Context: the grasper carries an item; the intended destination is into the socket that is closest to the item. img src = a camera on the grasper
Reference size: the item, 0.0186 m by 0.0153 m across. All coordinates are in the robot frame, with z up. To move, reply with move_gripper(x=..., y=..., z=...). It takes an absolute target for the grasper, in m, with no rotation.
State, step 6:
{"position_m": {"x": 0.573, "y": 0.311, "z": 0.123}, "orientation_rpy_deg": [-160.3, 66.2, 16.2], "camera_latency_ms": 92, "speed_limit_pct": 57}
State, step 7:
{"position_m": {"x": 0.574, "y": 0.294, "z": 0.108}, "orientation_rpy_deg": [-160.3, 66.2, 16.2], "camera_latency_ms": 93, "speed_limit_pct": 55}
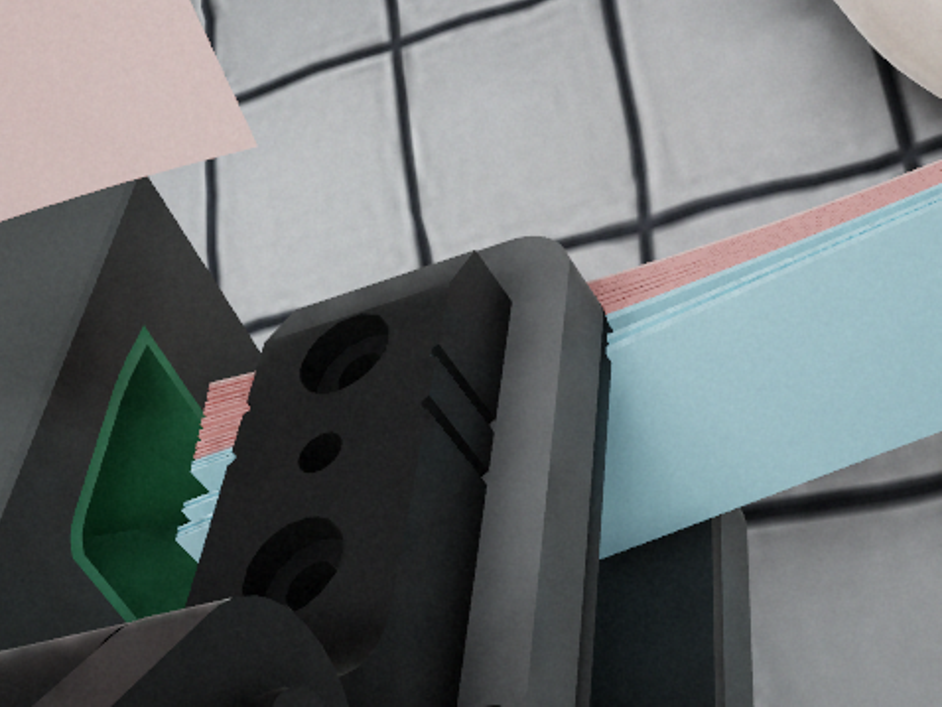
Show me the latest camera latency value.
93 ms
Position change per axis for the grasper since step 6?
{"x": 0.001, "y": -0.017, "z": -0.015}
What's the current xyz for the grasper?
{"x": 0.574, "y": 0.294, "z": 0.108}
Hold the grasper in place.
move_gripper(x=0.574, y=0.294, z=0.108)
